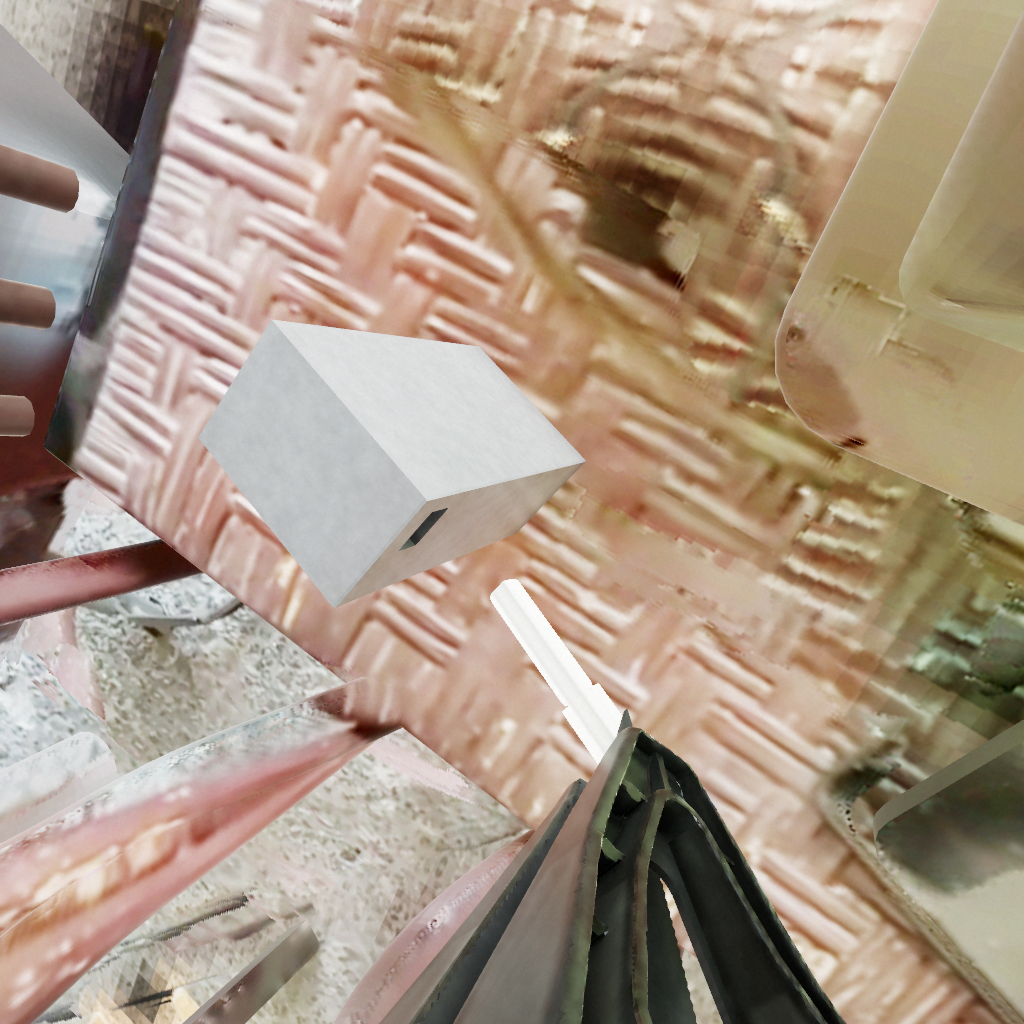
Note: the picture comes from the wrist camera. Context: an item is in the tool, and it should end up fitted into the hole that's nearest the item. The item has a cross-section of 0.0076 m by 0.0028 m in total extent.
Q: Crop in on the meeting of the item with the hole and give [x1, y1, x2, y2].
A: [260, 410, 640, 790]
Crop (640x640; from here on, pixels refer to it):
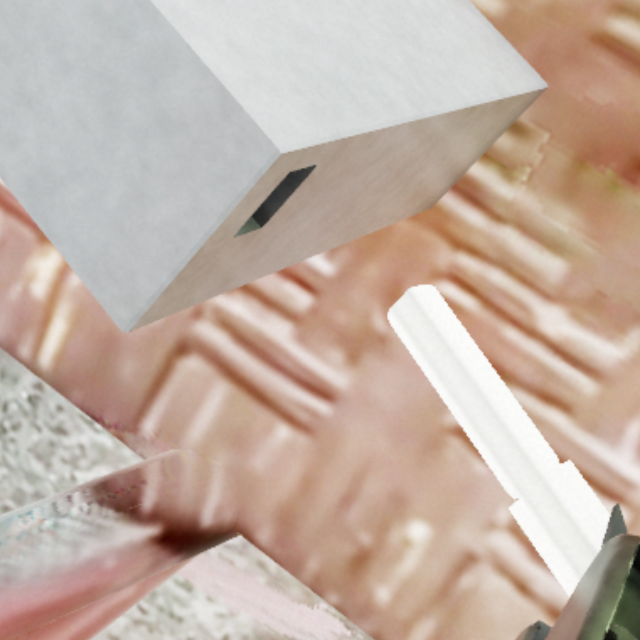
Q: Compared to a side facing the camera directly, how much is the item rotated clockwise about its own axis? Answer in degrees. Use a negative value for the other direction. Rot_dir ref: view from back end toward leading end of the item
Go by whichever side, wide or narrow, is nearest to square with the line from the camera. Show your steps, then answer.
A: Across its leading end, its midline runs from (391,313) to (422,281)
Square to the camera, that would run from (386,312) to (427,282)
So it's rolled about 31° counterclockwise
So: -31
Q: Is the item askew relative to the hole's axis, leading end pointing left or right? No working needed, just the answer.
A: Right
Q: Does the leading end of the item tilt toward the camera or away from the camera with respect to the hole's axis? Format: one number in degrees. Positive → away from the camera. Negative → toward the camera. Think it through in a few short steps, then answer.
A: If it were straight, the item would be seen about 83° from end-on
It's seen about 72° from end-on
Its back end leans 83 - 72 = 11° toward the camera, so its leading end points away from the camera
So: +11
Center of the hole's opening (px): (275,201)
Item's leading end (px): (406,297)
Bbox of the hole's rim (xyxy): [231, 164, 318, 238]
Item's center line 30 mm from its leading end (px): (575,535)
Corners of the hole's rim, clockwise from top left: (289,172), (318,164), (262,227), (231,238)
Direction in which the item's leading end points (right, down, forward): [-0.56, -0.74, 0.37]
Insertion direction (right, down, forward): [-0.65, -0.73, 0.19]
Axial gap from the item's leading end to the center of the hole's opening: 17.7 mm
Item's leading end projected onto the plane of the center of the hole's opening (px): (303,177)
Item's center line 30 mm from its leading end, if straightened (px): (596,517)
